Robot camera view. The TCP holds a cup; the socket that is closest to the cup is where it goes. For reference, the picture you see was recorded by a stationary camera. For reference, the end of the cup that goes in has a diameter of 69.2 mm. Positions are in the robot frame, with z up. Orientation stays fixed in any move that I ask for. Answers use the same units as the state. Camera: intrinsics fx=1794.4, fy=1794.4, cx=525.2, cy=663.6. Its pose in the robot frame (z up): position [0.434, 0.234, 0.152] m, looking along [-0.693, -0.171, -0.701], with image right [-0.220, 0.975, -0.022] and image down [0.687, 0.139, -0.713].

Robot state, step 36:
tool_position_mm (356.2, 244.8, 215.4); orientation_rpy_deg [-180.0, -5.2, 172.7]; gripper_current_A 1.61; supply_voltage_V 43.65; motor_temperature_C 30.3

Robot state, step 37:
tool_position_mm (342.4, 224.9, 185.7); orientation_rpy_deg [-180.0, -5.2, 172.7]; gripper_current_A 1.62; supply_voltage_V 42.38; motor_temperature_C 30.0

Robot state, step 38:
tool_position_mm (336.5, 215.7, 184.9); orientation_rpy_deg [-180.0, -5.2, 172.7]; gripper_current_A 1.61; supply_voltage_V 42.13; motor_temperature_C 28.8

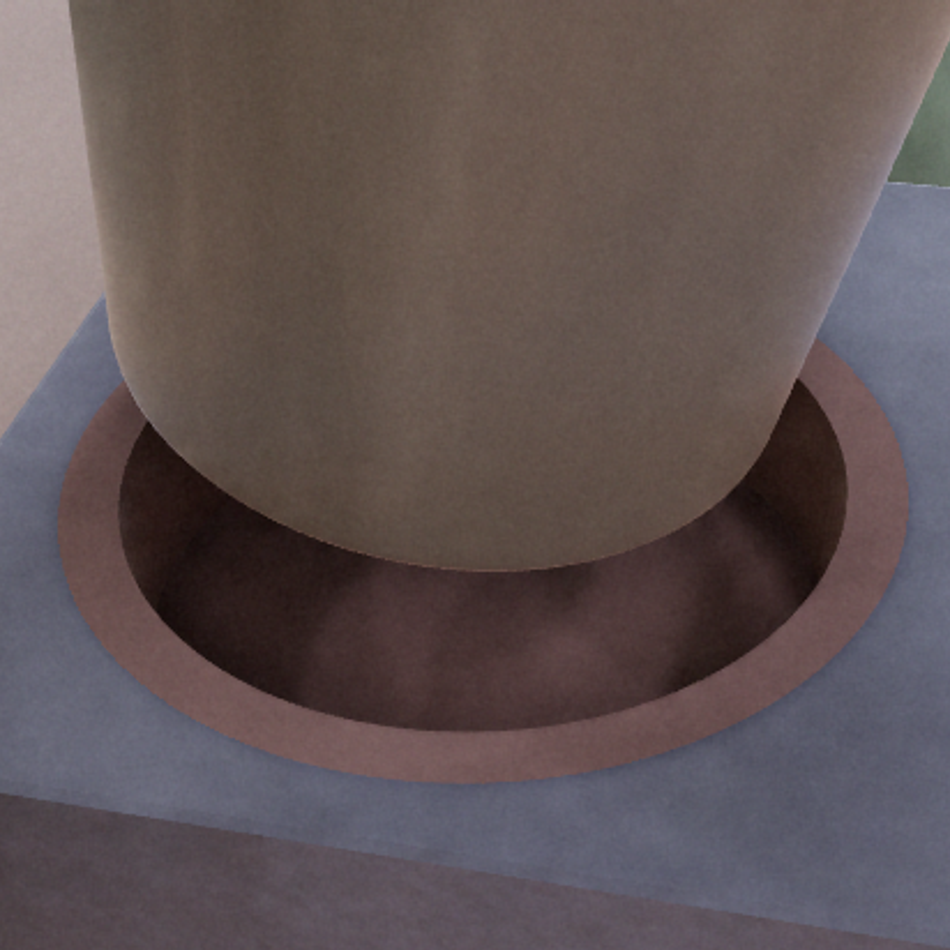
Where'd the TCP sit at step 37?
(342.4, 224.9, 185.7)

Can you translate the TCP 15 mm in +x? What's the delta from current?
(15.0, 0.0, 0.0)
